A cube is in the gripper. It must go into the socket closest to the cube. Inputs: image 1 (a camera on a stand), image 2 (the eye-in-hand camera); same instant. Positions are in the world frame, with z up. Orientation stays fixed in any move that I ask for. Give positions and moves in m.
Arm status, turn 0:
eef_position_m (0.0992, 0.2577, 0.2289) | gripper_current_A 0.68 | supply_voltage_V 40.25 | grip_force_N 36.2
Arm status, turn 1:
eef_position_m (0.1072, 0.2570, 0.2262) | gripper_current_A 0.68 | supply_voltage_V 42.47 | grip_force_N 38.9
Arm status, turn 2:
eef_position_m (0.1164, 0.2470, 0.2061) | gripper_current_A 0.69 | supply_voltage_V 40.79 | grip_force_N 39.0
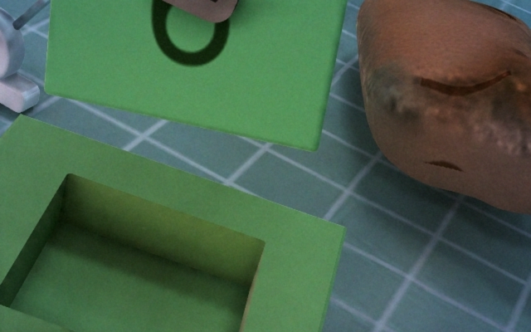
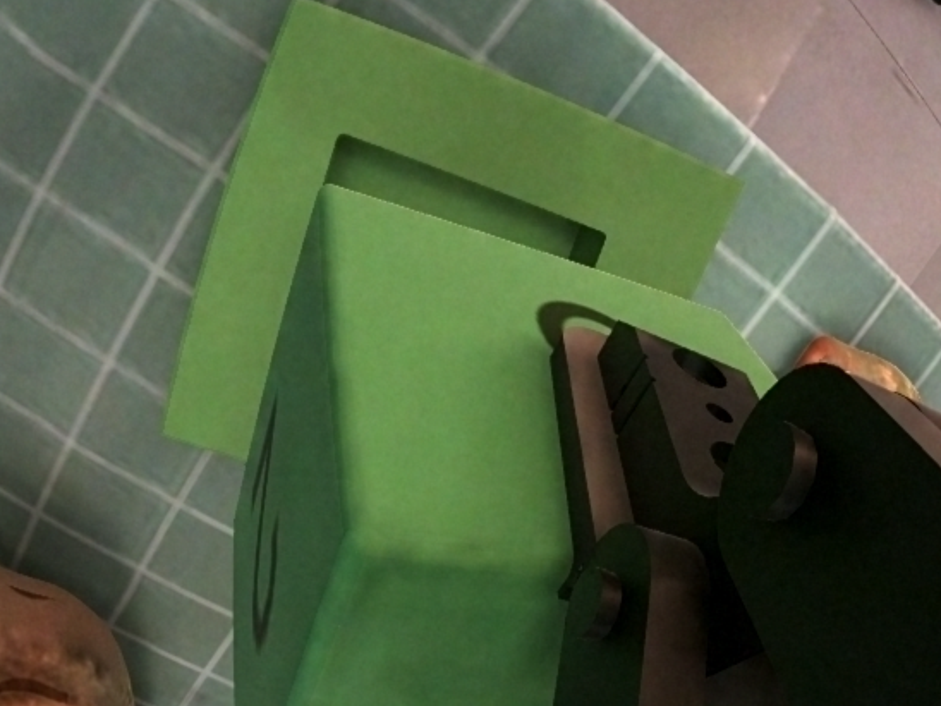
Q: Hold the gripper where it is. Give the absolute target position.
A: (0.1164, 0.2470, 0.2061)
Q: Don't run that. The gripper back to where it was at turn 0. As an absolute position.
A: (0.0992, 0.2577, 0.2289)
